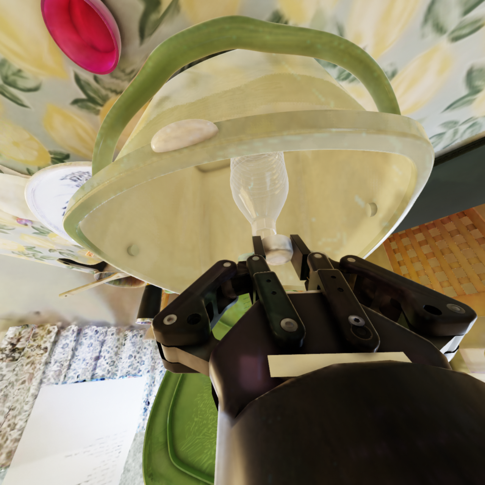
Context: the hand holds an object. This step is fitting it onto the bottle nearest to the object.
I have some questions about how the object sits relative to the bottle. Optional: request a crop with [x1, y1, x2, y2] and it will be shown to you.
[220, 190, 320, 290]
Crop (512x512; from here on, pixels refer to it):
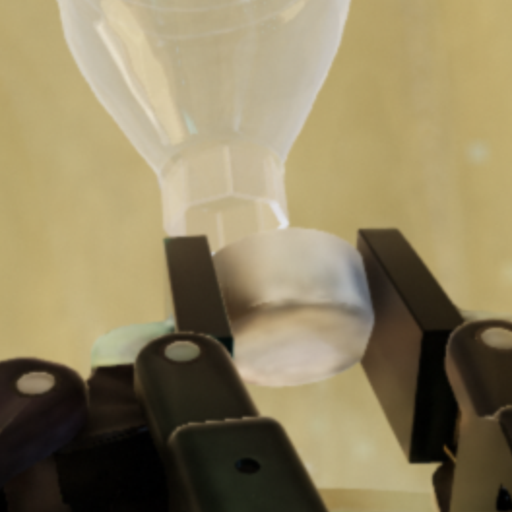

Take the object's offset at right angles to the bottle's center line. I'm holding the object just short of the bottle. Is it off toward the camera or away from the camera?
It's off toward the camera.

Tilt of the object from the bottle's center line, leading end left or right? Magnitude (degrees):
left, 1°
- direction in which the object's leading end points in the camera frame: [-0.03, -0.81, 0.58]
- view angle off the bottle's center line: 58°
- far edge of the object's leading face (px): (283, 319)

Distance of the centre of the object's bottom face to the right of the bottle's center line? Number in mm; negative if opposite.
8.4

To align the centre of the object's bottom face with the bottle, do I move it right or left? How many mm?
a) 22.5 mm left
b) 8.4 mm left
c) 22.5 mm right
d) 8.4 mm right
b
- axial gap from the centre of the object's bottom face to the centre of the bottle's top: 16.6 mm
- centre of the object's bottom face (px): (279, 275)

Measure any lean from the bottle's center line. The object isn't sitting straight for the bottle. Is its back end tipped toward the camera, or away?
Toward

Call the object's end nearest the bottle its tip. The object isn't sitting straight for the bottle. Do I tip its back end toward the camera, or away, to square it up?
Away
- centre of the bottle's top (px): (226, 226)
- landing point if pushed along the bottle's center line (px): (269, 193)
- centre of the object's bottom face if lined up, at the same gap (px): (233, 305)
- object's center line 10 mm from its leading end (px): (287, 325)
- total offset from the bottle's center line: 12.6 mm
